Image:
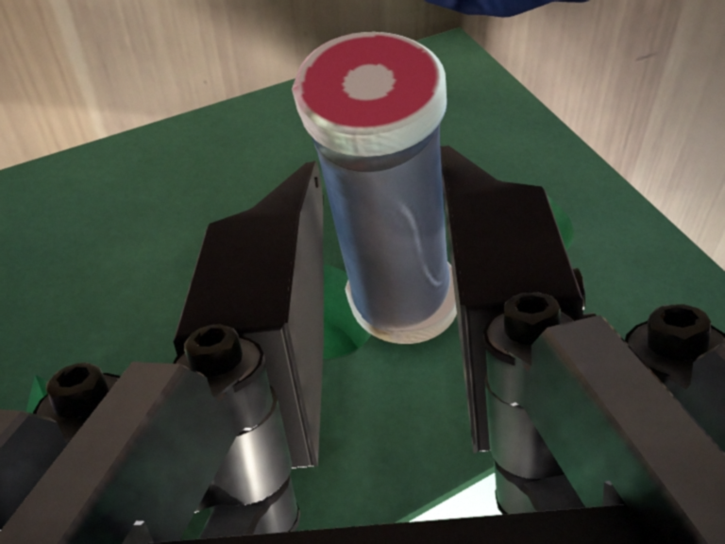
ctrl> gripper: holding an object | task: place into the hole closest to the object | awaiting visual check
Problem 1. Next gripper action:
Swing the object's tail end 10 deg right and 6 deg to the far side, pivoting on its leading end. Shift the object 16 mm left and 2 mm to the far side. Then slide it straight in.
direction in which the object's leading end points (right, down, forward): [0.10, 0.57, 0.82]
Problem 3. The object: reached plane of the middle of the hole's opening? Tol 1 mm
no
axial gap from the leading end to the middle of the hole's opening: 10 mm
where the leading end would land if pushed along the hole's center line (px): (398,330)
